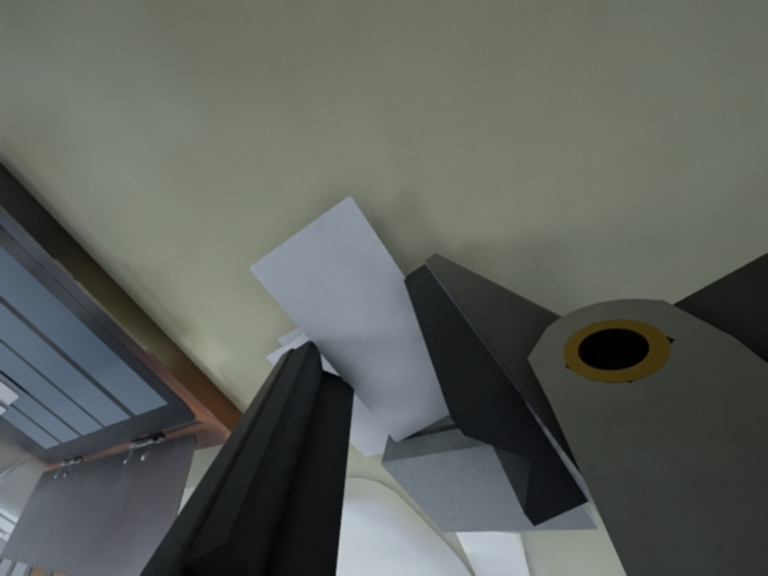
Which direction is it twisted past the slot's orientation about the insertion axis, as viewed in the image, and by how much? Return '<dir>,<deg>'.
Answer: counterclockwise,19
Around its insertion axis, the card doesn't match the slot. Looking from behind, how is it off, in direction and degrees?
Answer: Counter-clockwise by 19°
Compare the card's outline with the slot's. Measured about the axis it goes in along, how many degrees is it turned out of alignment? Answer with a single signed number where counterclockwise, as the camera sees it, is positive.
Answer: +19 degrees
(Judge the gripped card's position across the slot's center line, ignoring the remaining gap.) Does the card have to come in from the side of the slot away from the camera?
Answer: Yes
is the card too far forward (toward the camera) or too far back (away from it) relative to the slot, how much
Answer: too far back, 2.5 mm
